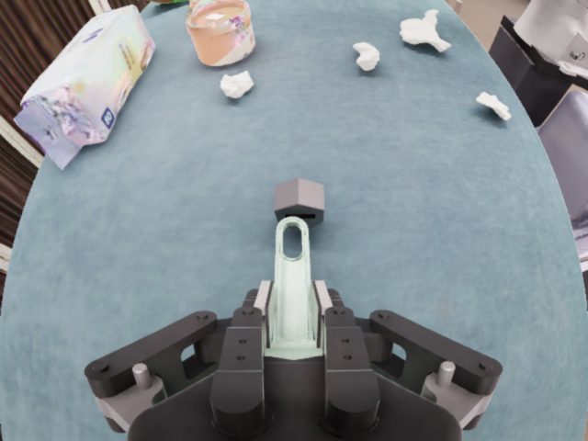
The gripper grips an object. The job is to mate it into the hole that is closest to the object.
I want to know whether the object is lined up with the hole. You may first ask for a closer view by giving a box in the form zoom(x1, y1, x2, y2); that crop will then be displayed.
zoom(210, 160, 370, 320)
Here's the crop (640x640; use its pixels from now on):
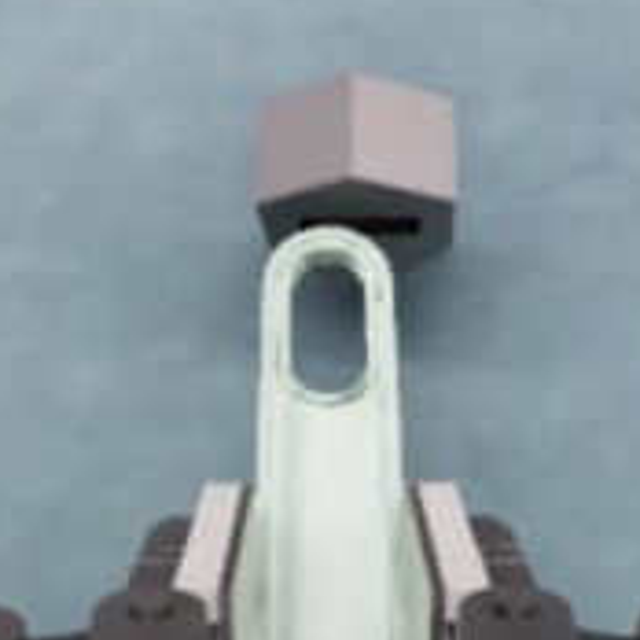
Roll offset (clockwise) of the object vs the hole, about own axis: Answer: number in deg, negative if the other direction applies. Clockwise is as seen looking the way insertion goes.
4.3
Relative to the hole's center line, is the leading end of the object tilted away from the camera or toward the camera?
Away
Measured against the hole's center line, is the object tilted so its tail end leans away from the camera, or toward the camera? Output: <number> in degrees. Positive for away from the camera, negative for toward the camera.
-5.6
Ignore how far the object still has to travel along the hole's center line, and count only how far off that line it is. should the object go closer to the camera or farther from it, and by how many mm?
farther from the camera, 5.7 mm
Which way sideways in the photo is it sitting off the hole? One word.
left
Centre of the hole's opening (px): (357,226)
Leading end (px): (327,234)
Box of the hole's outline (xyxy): [293, 216, 419, 236]
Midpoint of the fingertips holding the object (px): (330,567)
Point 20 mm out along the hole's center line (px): (357,338)
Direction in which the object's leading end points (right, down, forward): [-0.01, -0.88, 0.48]
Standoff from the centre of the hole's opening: 3.9 mm
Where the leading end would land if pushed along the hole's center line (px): (328,212)
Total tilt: 5.7°
